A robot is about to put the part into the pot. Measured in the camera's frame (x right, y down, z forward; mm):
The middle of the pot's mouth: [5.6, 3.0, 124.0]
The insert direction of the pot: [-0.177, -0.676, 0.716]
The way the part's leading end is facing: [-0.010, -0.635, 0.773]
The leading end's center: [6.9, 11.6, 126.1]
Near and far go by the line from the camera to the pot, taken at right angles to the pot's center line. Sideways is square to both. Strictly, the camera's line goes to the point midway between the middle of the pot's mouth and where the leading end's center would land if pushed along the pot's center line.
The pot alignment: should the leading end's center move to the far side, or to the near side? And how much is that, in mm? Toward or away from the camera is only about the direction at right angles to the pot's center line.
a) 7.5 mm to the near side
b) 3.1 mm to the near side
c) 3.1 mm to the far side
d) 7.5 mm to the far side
a
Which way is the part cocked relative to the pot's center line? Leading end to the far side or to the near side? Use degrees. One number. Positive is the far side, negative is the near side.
+6
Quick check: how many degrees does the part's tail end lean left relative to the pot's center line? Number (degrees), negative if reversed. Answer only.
+8
